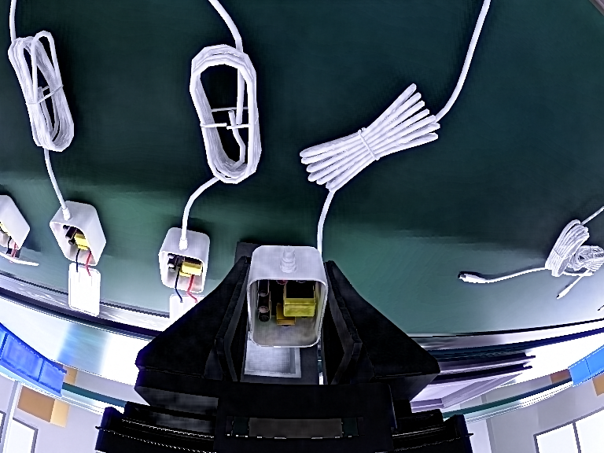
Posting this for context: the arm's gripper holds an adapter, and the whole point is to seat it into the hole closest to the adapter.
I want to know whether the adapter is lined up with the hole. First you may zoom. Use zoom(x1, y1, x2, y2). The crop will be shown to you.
zoom(110, 180, 340, 410)
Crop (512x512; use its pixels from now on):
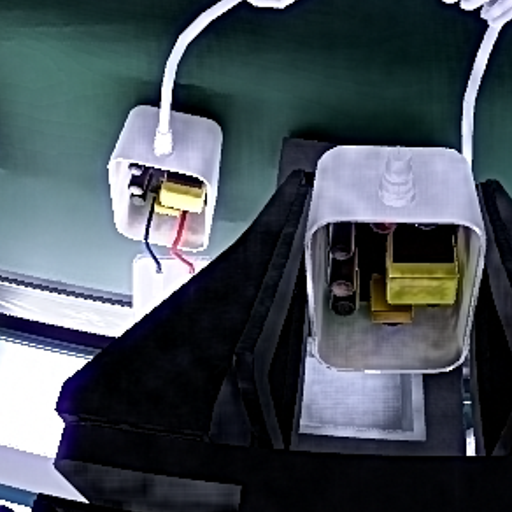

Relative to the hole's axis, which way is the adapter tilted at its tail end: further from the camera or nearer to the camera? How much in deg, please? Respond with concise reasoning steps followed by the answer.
Leading end at [388, 332]
50 mm back along its center line: [396, 171]
If it were straight, that would be at [437, 222]
The difference has a component of 38.1 px further from the camera
At about 4.23 px/mm, that's 38.1 / 4.23 = 9.0 mm
Its tail end leans asin(9.0 / 50) = 10° that way, so its leading end points nearer to the camera
Answer: 10 degrees further

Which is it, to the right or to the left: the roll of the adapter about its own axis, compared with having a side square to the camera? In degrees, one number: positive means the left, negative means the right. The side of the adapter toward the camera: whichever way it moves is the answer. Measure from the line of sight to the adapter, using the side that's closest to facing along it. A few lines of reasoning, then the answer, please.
Across its leading end, its midline runs from [329, 331] to [447, 333]
Square to the camera, that would run from [329, 329] to [447, 335]
So it's rolled about 3° to the right
Answer: -3

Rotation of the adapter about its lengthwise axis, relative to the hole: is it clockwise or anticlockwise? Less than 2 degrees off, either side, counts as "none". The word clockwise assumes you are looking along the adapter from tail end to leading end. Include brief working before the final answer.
Across its leading end, its midline runs from [329, 331] to [447, 333]
Matched to the hole, that would run from [329, 331] to [447, 333]
So it's rolled about 0°
Answer: none

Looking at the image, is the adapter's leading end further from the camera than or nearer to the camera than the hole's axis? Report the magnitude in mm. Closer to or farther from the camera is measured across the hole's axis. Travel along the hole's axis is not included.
6.5 mm further

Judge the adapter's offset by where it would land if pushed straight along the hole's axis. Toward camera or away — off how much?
6.5 mm away from the camera.

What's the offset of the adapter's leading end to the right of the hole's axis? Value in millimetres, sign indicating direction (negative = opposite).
4.2

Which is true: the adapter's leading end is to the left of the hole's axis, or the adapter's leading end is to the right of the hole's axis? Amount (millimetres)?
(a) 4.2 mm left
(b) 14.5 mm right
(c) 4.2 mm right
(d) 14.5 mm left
c

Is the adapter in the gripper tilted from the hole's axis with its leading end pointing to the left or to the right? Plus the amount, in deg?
12 degrees right

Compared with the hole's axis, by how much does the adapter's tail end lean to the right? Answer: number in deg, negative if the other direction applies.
-12

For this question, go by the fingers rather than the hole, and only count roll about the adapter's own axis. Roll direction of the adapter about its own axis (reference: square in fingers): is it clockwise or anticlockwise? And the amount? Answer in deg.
1 degree anticlockwise
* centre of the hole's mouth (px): [348, 383]
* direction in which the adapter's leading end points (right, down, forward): [-0.07, 0.84, 0.53]
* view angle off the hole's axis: 21 degrees
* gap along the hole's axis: 25.9 mm
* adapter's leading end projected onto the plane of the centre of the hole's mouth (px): [371, 370]
